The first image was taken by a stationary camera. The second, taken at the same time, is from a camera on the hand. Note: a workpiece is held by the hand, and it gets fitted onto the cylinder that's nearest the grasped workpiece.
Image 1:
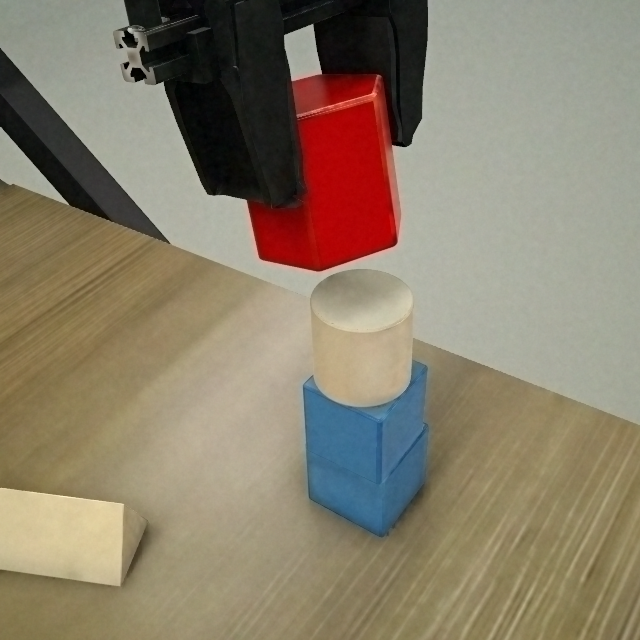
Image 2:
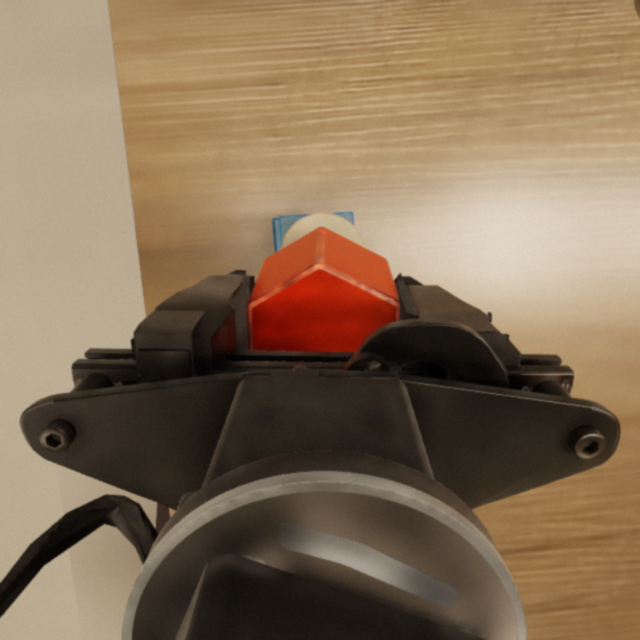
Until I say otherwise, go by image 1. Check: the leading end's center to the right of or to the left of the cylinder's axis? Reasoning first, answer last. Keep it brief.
Leading end at (331, 238), cylinder at (362, 298)
Gap along the axis ≈ 15.8 mm
Pushed straight on, it lands at (332, 284)
Its miss has a component of 29.2 px to the left
Scale that way ≈ 3.53 px/mm
Offset = 29.2 / 3.53 = 8.3 mm
Final answer: left

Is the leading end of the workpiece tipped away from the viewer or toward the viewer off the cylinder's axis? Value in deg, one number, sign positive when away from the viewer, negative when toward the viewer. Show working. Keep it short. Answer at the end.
If it were straight, the workpiece would be seen about 57° from end-on
It's seen about 68° from end-on
Its tail end leans 68 - 57 = 11° away from the viewer, so its leading end points toward the viewer
Final answer: -11

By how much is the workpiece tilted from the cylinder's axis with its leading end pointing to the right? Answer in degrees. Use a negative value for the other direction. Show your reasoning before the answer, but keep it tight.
Leading end at (331, 238)
30 mm back along its center line: (313, 132)
If it were straight, that would be at (329, 138)
The difference has a component of 16.4 px to the left
At about 3.92 px/mm, that's 16.4 / 3.92 = 4.2 mm
Its tail end leans asin(4.2 / 30) = 8° that way, so its leading end points to the right
Final answer: 8

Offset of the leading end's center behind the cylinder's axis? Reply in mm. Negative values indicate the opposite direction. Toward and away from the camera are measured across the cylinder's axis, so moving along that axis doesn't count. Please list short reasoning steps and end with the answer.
Leading end at (331, 238), cylinder at (362, 298)
Gap along the axis ≈ 15.8 mm
Pushed straight on, it lands at (332, 284)
Its miss has a component of 13.5 px away from the viewer
Scale that way ≈ 2.12 px/mm
Offset = 13.5 / 2.12 = 6.4 mm
Final answer: 6.4

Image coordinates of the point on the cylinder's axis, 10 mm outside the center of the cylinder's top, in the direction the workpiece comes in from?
(362, 268)

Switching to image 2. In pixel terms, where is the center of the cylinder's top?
(322, 256)

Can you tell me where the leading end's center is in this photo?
(324, 292)

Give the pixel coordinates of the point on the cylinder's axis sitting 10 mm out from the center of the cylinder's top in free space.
(324, 258)

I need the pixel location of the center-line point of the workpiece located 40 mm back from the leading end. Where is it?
(321, 345)

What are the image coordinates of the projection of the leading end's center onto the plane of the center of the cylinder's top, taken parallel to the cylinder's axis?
(322, 287)
